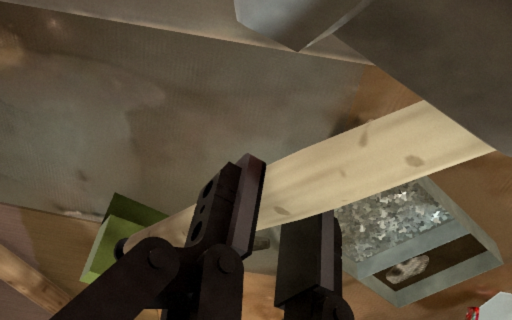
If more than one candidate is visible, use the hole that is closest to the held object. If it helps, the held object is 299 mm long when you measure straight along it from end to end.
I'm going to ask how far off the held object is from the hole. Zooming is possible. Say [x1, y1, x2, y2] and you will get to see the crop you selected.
[80, 200, 180, 300]
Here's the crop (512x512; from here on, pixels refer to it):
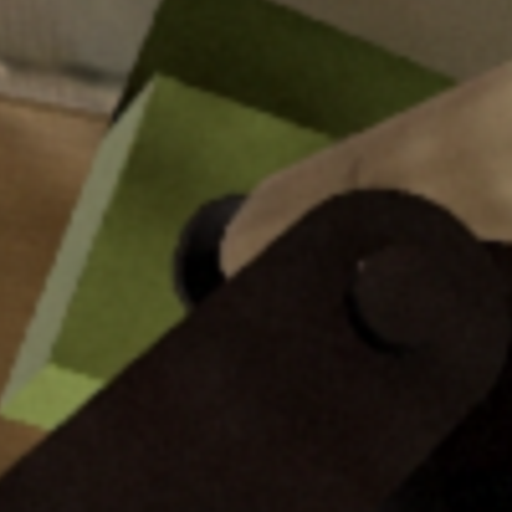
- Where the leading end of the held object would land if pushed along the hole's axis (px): (250, 279)
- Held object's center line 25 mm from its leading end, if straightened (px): (332, 213)
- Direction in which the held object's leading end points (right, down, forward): [-0.47, 0.26, 0.84]
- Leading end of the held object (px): (279, 256)
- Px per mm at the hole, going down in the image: 7.1
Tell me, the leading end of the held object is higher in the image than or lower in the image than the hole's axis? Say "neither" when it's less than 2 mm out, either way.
neither
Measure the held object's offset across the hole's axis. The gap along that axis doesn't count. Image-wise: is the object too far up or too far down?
Too far down
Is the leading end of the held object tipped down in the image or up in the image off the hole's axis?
Up
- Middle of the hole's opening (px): (264, 271)
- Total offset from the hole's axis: 0.2 cm
